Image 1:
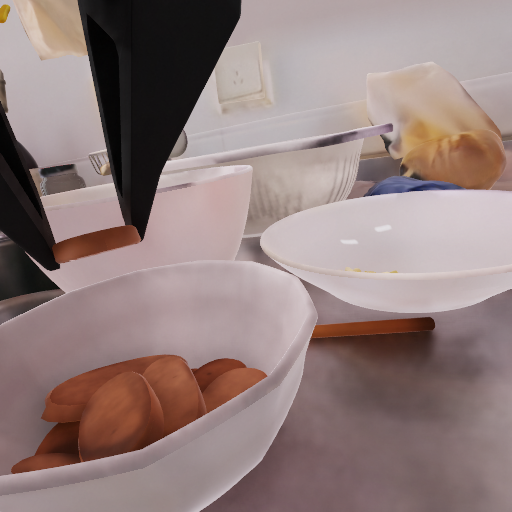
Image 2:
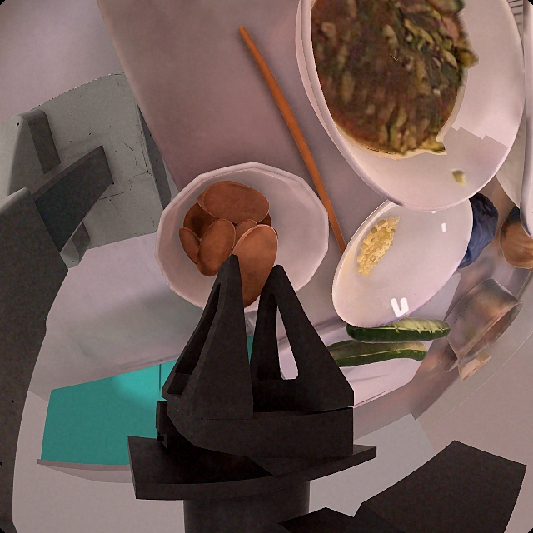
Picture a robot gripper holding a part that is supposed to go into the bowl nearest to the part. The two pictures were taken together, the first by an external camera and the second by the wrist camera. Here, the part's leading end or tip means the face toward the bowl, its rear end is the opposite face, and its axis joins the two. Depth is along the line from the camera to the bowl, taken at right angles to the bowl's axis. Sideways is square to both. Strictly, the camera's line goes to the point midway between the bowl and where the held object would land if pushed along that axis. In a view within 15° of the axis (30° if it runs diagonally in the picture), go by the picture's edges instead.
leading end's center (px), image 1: (99, 253)
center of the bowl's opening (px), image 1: (138, 319)
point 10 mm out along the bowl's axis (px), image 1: (130, 292)
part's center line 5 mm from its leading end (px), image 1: (94, 238)
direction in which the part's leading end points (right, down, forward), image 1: [0.25, 0.96, 0.12]
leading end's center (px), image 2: (247, 269)
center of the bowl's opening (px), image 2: (246, 253)
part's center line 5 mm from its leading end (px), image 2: (249, 273)
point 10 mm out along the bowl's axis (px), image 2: (248, 262)
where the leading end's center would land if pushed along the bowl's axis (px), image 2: (241, 245)
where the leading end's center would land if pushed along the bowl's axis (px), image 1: (119, 320)
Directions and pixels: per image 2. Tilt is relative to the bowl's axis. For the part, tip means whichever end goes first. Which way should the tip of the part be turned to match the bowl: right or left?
Right
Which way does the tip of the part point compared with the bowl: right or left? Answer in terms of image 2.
Left
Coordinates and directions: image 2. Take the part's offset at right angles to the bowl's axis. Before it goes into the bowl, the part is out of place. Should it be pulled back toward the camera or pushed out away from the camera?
Pushed out
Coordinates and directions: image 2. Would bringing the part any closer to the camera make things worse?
Yes
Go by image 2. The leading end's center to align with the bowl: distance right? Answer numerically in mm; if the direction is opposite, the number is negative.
2
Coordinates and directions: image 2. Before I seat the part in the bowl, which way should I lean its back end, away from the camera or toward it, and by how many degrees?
Away from the camera, by 10 degrees.
